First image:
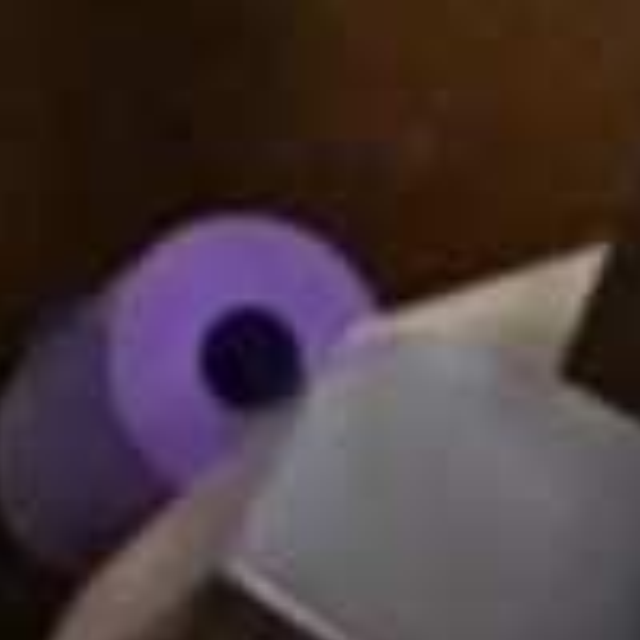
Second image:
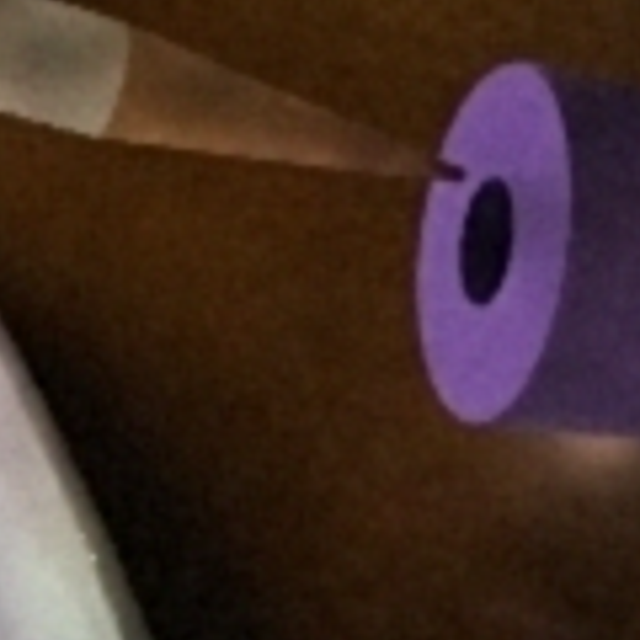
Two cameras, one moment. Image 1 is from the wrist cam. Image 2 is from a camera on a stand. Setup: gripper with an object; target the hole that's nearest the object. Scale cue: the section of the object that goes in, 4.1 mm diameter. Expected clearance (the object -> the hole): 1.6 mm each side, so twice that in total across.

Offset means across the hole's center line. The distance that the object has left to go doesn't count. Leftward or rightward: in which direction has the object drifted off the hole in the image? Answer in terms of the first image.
Rightward

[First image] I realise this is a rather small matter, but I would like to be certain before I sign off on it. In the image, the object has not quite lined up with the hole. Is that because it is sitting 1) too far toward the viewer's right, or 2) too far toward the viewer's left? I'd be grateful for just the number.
1

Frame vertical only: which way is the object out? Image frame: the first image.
Toward the bottom

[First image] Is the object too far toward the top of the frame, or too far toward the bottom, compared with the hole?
Too far toward the bottom

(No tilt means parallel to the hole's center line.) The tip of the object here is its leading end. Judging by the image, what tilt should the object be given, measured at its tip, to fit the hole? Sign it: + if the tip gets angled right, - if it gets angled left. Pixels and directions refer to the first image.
-3°

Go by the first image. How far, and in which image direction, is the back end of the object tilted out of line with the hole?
3° to the left

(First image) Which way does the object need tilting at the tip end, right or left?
Left

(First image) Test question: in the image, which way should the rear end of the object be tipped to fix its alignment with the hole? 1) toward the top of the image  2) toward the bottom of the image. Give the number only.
1
